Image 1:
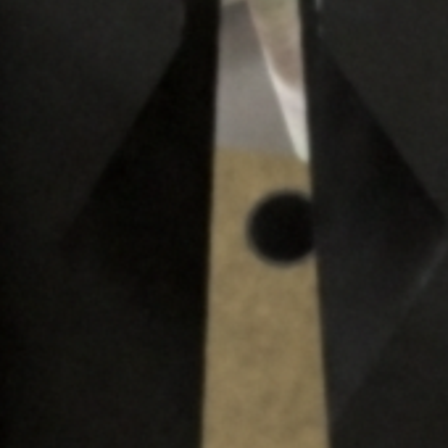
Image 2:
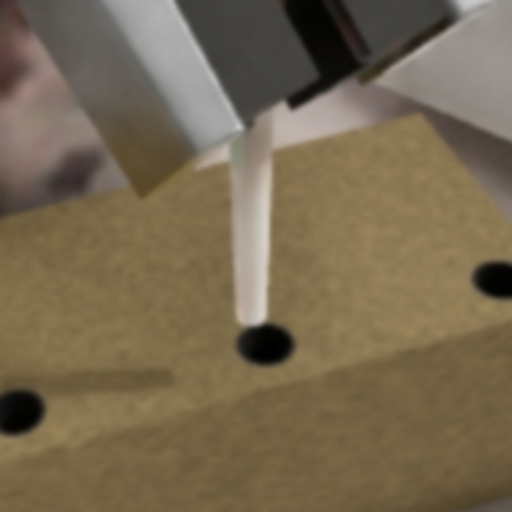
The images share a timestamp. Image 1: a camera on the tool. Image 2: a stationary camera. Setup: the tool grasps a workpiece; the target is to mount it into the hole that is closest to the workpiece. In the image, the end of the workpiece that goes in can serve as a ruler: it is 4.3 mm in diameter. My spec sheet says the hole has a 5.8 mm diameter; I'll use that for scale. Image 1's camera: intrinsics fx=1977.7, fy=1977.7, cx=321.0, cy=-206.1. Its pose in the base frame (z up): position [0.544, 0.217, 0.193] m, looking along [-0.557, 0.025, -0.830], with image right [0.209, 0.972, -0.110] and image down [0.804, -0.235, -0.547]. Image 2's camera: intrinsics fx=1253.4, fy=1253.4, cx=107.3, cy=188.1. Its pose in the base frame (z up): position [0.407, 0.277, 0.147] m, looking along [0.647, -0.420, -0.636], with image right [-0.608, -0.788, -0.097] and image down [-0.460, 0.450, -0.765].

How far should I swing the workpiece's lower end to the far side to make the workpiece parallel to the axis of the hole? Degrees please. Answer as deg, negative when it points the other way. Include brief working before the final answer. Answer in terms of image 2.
Lower end at (251, 315)
20 mm back along its center line: (248, 177)
If it were straight, that would be at (246, 173)
The difference has a component of 4.6 px to the near side
At about 6.46 px/mm, that's 4.6 / 6.46 = 0.7 mm
Its rear end leans asin(0.7 / 20) = 2° that way, so its lower end points to the far side
So: -2
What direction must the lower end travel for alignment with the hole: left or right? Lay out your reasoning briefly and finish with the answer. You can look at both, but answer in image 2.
Lower end at (251, 315), hole at (265, 344)
Gap along the axis ≈ 9.4 mm
Pushed straight in, it lands at (253, 373)
Its miss has a component of 13.0 px left
Scale that way ≈ 8.78 px/mm
Offset = 13.0 / 8.78 = 1.5 mm
So: Right
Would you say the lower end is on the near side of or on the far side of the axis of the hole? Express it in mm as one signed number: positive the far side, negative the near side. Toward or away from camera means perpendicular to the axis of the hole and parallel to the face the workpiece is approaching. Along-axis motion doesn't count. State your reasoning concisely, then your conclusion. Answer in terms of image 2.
Image 2: lower end at (251, 315), hole at (265, 344)
Image 1: lower end at (315, 145), hole at (286, 227)
Let g be the gap along the axis, d the offset away from image 2's camera, and s the offset to the right in image 2
s ≈ -1.5 mm
In image 2 it looks 3.1 mm out along the axis: 0.68 g + 0.73 d + 0.01 s = 3.1
In image 1 it looks 5.3 mm out along the axis: 0.38 g - 0.62 d + 0.69 s = 5.3
Solving: g = 9.4 mm, d = -4.5 mm
So: -4.5
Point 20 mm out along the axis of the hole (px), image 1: (252, 128)
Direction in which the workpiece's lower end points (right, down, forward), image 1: [0.10, 0.58, 0.81]
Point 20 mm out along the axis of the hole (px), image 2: (262, 214)
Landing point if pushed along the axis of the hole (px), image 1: (328, 190)
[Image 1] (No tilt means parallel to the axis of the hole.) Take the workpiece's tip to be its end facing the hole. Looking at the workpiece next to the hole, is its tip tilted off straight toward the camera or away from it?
Its tip is tilted off toward the camera.
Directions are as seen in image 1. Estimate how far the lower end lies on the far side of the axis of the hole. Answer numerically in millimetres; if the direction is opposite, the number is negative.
2.0
